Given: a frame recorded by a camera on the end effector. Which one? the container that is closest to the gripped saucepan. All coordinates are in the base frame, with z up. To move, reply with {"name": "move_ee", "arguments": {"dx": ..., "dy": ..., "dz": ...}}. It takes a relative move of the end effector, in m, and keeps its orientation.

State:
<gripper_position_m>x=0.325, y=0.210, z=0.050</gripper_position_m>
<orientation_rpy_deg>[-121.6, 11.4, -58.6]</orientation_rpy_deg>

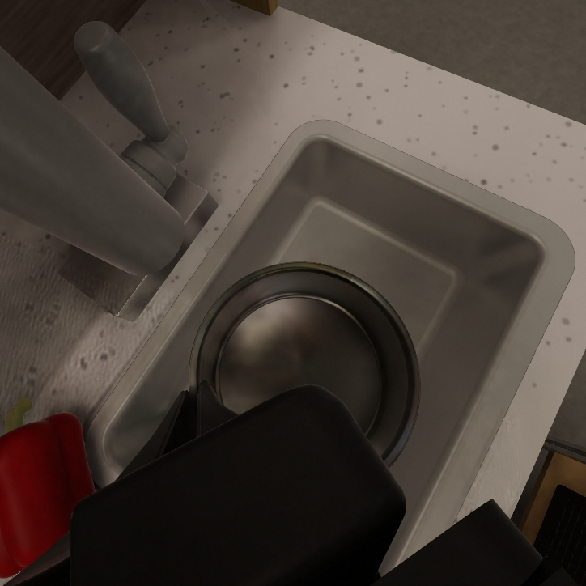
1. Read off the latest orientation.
[-121.6, 11.4, -58.6]
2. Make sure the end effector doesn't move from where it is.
{"name": "move_ee", "arguments": {"dx": 0.000, "dy": 0.000, "dz": 0.000}}
